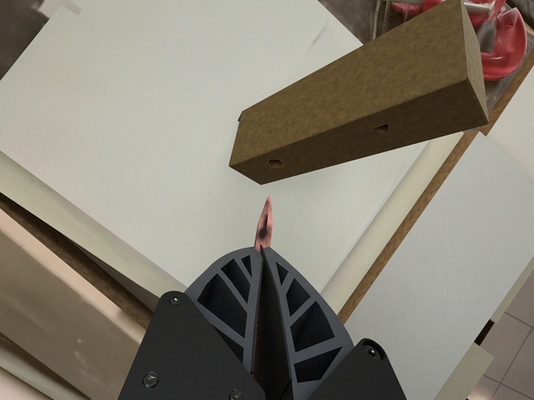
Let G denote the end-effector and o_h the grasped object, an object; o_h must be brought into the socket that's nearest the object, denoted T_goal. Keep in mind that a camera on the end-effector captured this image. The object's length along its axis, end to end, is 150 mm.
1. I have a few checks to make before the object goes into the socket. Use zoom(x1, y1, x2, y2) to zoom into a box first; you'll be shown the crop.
zoom(210, 140, 330, 260)
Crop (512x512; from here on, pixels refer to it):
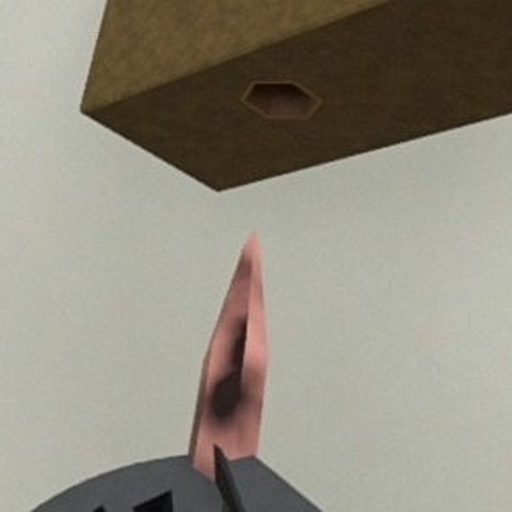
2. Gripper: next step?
Swing the object's back end 21.9° away from the camera, pivoting on its leading end. Shift the object 0.21 cm away from the camera. Then push it straight in.
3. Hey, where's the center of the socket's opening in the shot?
(280, 100)
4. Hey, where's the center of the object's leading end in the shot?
(253, 229)
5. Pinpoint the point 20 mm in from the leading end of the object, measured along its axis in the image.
(235, 360)
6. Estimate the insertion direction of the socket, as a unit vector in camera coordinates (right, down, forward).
[0.17, -0.91, 0.37]
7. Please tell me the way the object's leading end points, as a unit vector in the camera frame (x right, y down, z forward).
[0.11, -0.72, 0.69]
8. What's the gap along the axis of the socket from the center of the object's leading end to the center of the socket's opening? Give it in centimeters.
1.87 cm
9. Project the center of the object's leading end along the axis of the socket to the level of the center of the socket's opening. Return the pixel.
(279, 91)
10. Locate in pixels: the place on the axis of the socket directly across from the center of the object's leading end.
(255, 236)
